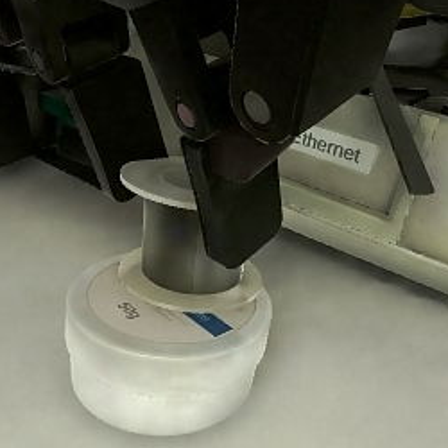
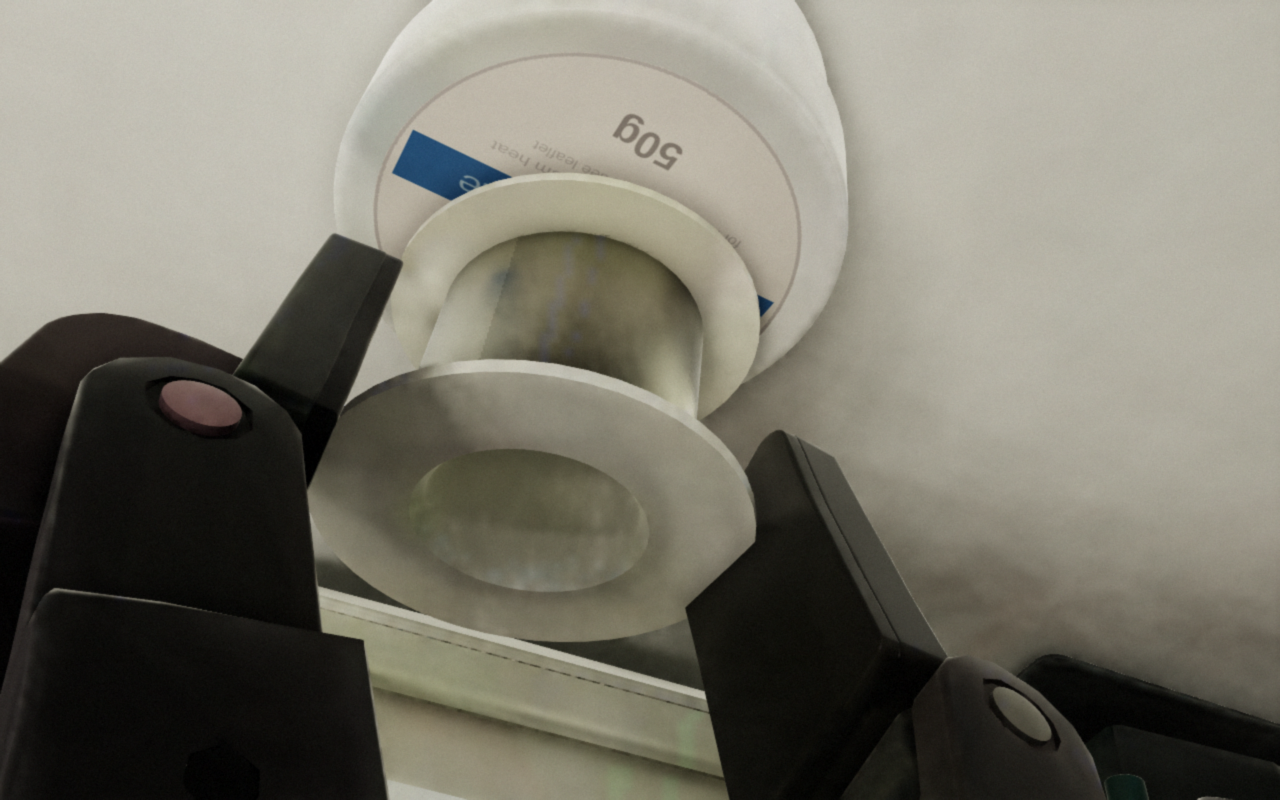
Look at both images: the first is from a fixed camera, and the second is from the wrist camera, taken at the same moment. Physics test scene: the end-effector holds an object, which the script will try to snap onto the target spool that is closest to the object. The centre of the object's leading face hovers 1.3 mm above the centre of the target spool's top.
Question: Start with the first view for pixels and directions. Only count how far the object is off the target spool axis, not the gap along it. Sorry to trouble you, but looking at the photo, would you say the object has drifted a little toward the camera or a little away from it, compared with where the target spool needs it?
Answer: away
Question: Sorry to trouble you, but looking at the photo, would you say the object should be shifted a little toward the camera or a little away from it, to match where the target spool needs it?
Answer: toward
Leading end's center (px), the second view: (574, 321)
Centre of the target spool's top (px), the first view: (175, 292)
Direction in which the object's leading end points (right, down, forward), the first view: [-0.17, 0.90, 0.40]
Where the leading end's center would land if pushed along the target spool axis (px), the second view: (576, 314)
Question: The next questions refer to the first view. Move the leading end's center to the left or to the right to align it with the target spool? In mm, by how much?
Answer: Left, 4 mm
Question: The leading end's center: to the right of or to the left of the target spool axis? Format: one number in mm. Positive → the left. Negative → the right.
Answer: -4
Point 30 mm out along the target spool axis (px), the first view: (185, 200)
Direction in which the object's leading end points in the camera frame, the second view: [0.10, -0.70, 0.71]
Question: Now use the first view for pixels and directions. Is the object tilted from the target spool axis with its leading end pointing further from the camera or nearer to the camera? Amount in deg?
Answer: Nearer, 1 deg
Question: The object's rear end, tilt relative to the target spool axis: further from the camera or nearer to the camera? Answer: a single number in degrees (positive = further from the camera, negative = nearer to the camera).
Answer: 1
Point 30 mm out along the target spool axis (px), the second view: (534, 433)
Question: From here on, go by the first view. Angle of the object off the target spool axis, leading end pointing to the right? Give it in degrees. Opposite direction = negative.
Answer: 0
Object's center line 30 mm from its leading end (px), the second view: (532, 513)
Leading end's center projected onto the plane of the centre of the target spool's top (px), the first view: (191, 278)
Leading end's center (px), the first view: (192, 274)
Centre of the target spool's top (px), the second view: (582, 248)
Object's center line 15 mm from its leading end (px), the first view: (197, 232)
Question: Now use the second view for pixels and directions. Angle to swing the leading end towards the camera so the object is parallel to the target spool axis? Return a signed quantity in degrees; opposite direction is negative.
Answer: -1
